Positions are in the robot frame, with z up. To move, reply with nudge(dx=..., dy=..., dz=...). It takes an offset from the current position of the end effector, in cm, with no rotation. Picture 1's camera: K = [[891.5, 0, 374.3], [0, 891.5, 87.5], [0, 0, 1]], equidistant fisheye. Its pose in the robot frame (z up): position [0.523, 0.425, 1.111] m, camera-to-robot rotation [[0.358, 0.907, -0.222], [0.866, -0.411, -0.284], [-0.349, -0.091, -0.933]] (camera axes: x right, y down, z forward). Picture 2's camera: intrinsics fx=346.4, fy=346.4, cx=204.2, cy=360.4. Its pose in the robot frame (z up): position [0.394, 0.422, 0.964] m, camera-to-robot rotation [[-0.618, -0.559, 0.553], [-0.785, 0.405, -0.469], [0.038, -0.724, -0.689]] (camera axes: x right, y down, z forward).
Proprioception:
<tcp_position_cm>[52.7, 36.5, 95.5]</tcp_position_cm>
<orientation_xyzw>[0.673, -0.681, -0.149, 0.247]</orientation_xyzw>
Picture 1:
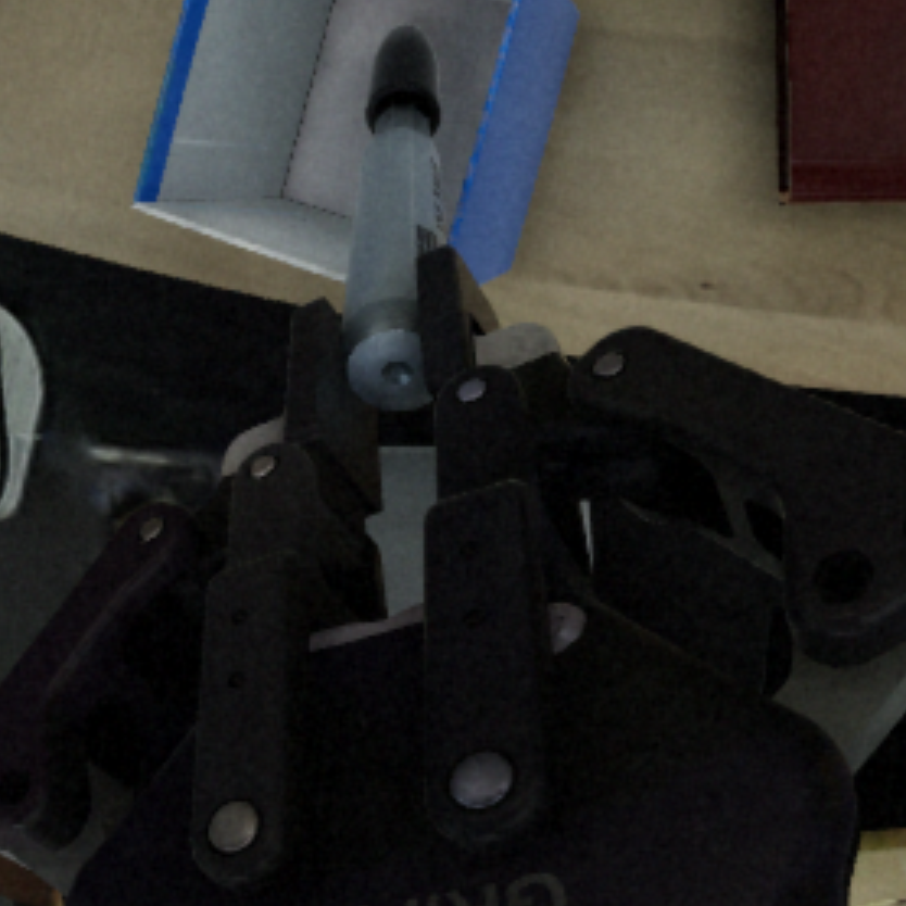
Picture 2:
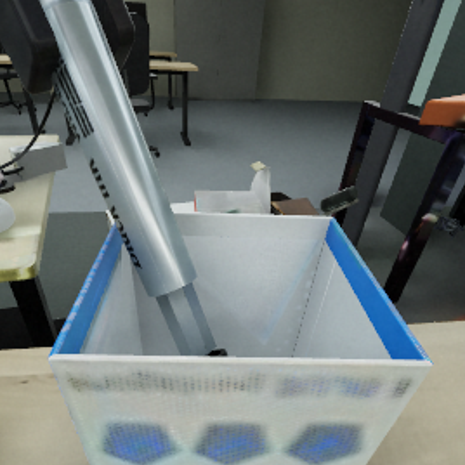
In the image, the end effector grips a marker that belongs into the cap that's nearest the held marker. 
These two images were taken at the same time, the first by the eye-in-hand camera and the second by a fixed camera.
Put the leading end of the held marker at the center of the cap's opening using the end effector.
nudge(dx=-0.4, dy=0.1, dz=-0.1)

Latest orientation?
[0.673, -0.681, -0.149, 0.247]
